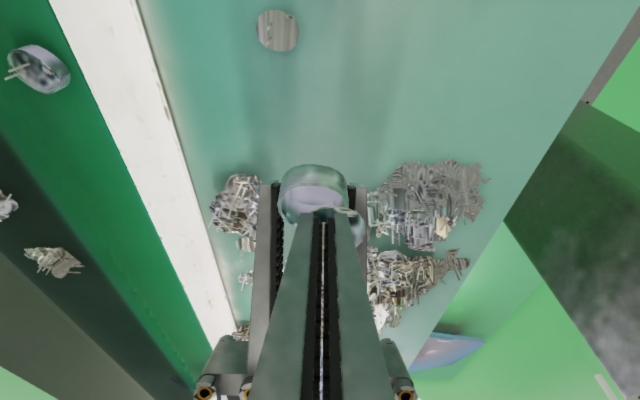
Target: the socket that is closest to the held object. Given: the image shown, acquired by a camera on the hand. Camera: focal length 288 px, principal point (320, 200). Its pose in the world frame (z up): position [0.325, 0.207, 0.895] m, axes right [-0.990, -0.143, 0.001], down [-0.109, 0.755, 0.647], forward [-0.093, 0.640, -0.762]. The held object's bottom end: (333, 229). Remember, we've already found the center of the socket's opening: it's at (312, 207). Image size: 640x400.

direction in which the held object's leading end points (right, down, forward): [0.02, -0.45, 0.89]
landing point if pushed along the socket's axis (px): (332, 220)
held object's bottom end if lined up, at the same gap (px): (312, 216)

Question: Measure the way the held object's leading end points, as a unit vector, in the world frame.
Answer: [-0.05, 0.23, -0.97]

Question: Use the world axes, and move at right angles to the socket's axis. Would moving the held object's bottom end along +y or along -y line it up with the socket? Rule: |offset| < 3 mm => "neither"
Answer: -y

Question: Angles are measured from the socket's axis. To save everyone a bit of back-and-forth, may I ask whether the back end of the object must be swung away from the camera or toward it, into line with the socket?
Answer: Away

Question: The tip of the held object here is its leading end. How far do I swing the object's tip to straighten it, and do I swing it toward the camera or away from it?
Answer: 13.4°, toward the camera

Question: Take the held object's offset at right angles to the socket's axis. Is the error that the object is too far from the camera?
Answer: Yes

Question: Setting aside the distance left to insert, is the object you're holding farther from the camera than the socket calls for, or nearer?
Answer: Farther

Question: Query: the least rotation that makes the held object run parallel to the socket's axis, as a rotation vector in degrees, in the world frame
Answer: [-13, -3, 0]
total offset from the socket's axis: 10 mm
